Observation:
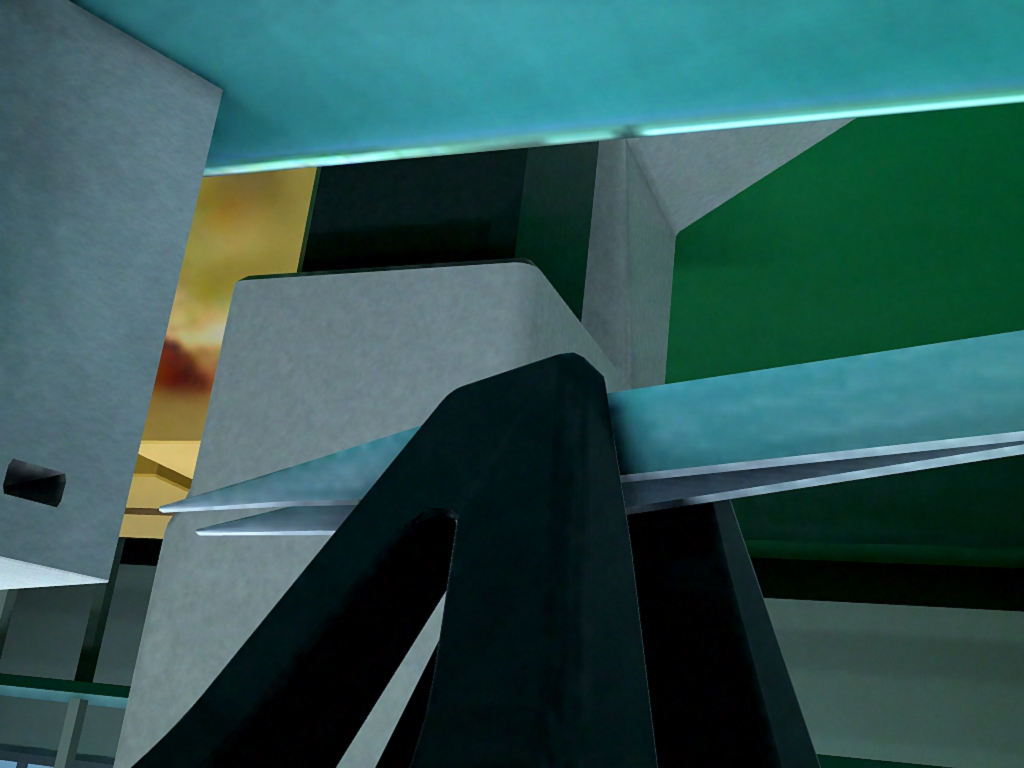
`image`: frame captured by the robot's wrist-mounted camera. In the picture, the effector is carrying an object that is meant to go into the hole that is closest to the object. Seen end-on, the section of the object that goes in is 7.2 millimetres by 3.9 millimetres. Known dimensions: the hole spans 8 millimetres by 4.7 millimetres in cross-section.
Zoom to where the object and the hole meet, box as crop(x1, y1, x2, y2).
crop(0, 300, 450, 750)
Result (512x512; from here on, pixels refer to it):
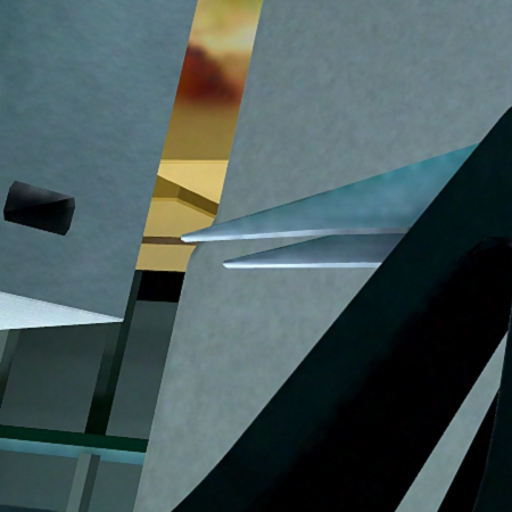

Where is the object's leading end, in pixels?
(205, 251)

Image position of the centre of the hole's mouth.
(40, 208)

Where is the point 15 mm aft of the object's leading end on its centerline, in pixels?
(292, 237)

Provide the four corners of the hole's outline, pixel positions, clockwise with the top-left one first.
(11, 179), (77, 198), (67, 236), (1, 219)

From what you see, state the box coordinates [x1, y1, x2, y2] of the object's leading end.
[179, 232, 231, 269]

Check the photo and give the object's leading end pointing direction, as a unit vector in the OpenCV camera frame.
[-0.72, 0.16, 0.67]

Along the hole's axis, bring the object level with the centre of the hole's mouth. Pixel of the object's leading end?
(49, 271)

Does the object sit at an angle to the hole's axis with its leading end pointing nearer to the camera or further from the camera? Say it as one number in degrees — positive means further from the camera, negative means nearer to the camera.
0

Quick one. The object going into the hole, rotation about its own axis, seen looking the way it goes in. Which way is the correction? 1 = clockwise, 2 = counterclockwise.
2

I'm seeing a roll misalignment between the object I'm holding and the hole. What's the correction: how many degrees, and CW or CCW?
16° CCW

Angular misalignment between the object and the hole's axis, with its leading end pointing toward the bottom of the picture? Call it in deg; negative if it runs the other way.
+1

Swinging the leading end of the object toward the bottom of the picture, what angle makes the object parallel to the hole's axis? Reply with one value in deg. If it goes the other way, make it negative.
-1
